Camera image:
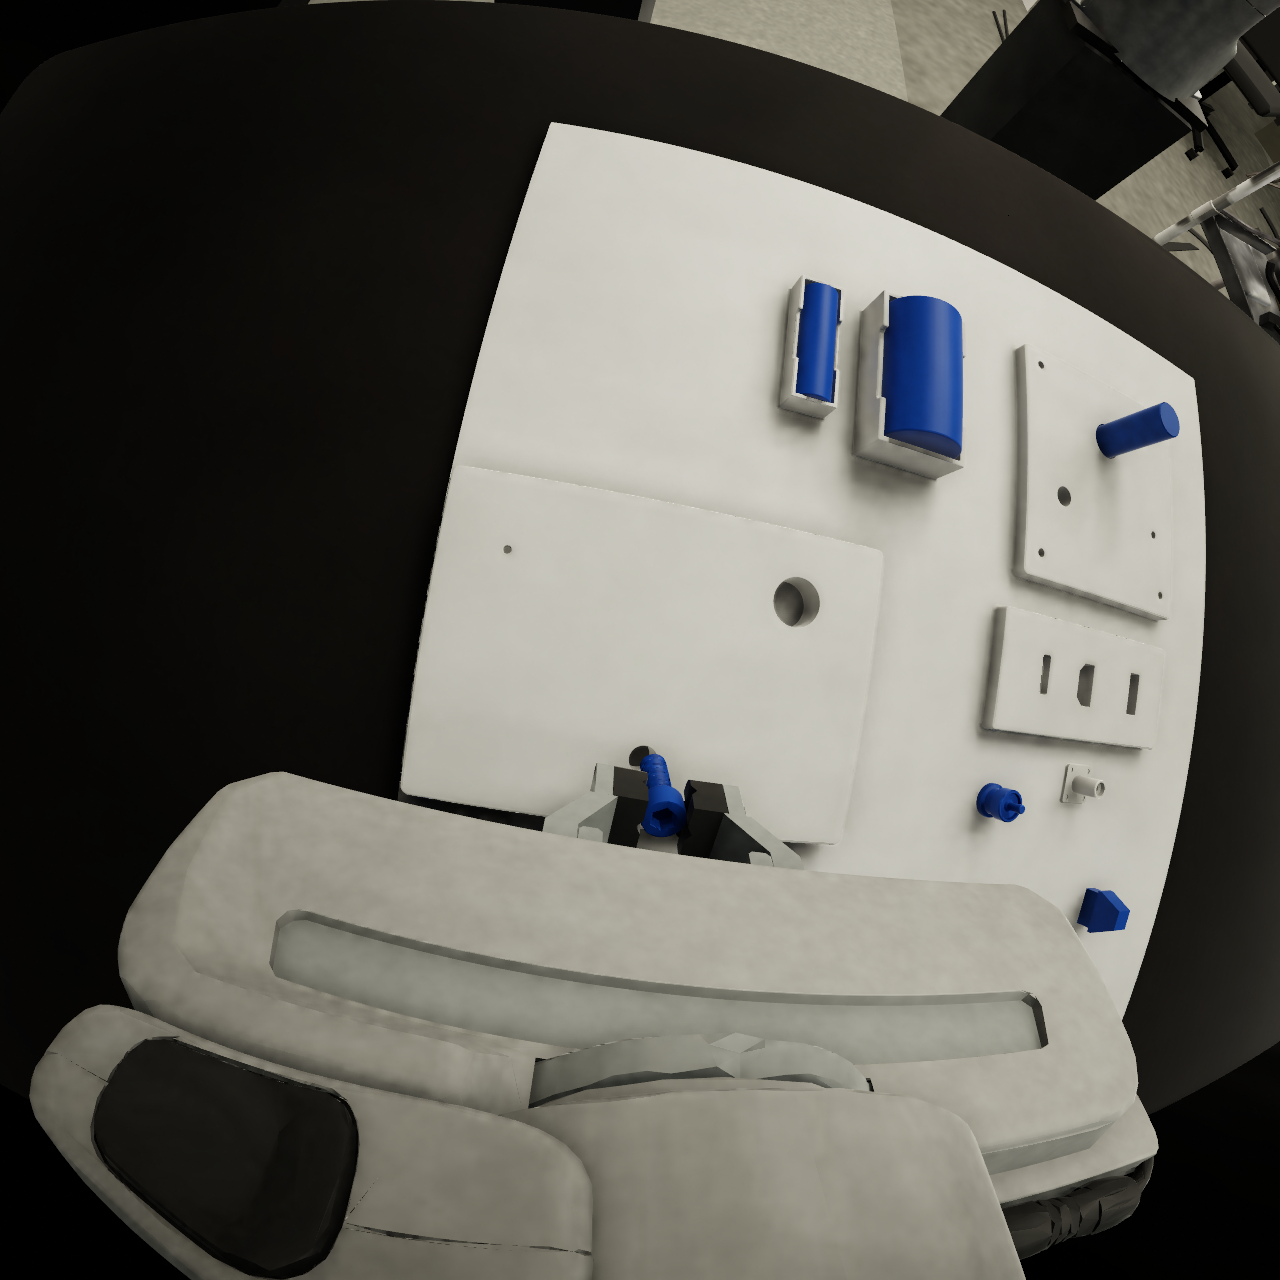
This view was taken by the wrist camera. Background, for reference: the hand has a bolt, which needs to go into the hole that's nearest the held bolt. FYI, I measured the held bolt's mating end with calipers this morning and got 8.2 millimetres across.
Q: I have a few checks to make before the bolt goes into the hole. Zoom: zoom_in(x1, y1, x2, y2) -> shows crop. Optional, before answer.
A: zoom_in(600, 730, 710, 840)
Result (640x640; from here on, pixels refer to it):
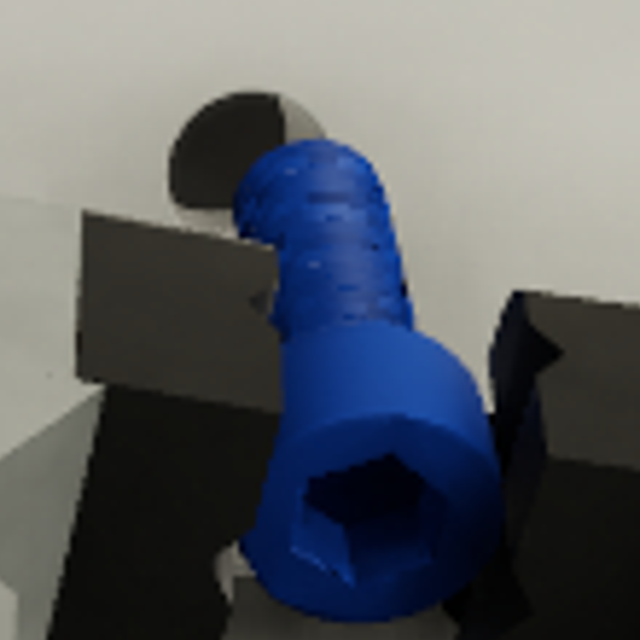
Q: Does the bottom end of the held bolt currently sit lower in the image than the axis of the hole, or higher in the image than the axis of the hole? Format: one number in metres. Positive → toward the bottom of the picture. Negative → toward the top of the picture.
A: 0.0006
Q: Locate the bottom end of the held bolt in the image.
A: (309, 204)
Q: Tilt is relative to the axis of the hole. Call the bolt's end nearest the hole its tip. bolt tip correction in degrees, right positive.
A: -3
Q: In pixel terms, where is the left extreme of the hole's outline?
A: (167, 177)
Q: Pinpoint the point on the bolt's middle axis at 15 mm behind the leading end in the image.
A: (341, 366)
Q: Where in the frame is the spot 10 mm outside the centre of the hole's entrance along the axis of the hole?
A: (281, 206)
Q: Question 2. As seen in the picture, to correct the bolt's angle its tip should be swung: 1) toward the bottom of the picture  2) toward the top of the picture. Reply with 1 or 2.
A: 1
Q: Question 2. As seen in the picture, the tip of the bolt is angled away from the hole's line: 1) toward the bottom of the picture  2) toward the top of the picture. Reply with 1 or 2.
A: 2
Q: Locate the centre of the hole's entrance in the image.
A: (250, 175)
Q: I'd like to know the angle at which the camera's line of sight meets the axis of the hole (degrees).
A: 13
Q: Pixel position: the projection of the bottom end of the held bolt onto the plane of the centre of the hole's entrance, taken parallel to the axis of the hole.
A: (288, 184)
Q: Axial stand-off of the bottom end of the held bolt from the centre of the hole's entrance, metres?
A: Unclear from nearly end-on: probably 0.0000 to 0.0210 m. A side view would help.
